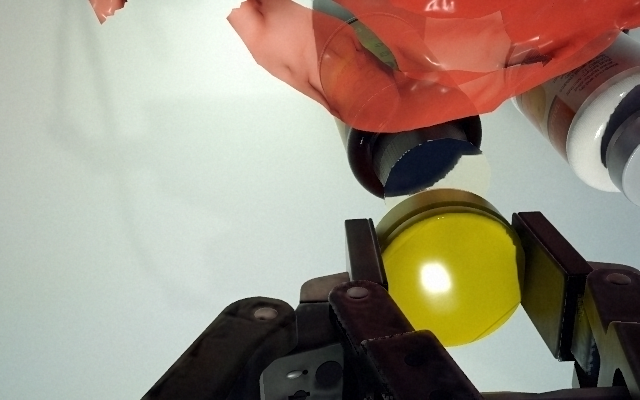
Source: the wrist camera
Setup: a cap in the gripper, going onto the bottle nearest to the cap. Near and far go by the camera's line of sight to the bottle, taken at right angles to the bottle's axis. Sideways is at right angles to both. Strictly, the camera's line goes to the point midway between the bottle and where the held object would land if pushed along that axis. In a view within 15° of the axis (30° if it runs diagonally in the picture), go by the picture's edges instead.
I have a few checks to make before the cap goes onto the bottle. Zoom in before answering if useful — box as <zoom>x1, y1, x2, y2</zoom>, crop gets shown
<zoom>260, 0, 620, 360</zoom>
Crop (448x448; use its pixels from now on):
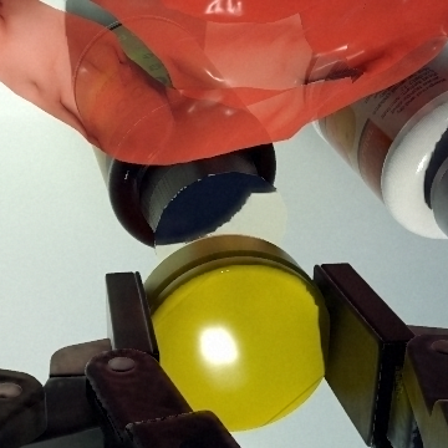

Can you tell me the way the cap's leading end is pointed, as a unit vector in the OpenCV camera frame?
[-0.03, -0.38, 0.92]

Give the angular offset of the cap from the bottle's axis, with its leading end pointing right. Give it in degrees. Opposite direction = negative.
0

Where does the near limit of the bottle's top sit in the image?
(196, 180)

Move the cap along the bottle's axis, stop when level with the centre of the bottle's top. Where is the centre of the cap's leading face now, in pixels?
(179, 224)

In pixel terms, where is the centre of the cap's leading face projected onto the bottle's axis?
(271, 325)

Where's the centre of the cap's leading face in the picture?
(222, 318)

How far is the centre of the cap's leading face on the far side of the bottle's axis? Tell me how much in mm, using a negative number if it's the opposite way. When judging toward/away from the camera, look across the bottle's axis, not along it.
-8

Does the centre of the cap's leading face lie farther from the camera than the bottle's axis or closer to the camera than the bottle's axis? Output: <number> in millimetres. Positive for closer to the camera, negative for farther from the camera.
8

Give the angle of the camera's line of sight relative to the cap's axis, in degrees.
30

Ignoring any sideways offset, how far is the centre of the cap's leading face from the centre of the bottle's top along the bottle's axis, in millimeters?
38 mm

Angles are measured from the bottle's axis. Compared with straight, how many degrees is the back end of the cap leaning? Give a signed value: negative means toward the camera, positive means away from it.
-13°

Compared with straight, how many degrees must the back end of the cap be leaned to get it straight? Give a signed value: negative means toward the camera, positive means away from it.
+13°

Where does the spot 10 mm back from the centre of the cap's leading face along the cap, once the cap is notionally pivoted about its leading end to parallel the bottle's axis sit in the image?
(237, 348)

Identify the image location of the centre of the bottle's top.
(221, 232)

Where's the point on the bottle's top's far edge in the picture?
(244, 279)

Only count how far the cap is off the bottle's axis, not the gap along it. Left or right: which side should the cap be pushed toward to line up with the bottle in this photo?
right

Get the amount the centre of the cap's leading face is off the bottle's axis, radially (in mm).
12
